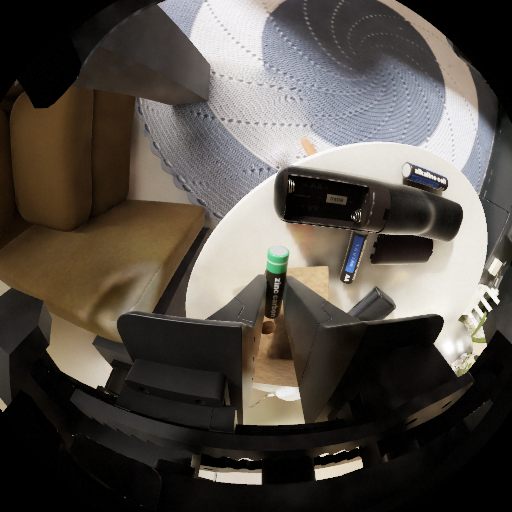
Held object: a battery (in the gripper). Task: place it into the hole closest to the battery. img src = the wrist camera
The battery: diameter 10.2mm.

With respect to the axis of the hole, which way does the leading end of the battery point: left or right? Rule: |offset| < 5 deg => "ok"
Left
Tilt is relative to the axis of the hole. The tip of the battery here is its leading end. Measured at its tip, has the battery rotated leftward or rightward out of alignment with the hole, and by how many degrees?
Leftward, 14°
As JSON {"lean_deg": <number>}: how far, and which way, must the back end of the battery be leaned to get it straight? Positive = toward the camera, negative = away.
{"lean_deg": -5}
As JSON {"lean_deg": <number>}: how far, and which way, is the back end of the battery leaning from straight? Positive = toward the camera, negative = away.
{"lean_deg": 5}
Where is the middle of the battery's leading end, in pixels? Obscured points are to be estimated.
(271, 313)
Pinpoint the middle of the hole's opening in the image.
(267, 327)
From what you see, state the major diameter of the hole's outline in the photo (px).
17
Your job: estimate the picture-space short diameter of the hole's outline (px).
13
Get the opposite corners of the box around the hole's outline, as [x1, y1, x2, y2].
[259, 320, 276, 334]
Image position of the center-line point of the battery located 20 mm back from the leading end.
(274, 289)
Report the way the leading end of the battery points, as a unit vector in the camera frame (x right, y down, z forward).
[-0.03, 0.83, 0.55]
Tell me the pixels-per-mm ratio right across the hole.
1.6
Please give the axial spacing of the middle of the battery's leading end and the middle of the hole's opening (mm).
13.0
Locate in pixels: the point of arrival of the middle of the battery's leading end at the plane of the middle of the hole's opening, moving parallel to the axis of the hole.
(274, 327)
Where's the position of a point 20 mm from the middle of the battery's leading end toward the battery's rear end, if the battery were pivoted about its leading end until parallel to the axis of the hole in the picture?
(264, 289)
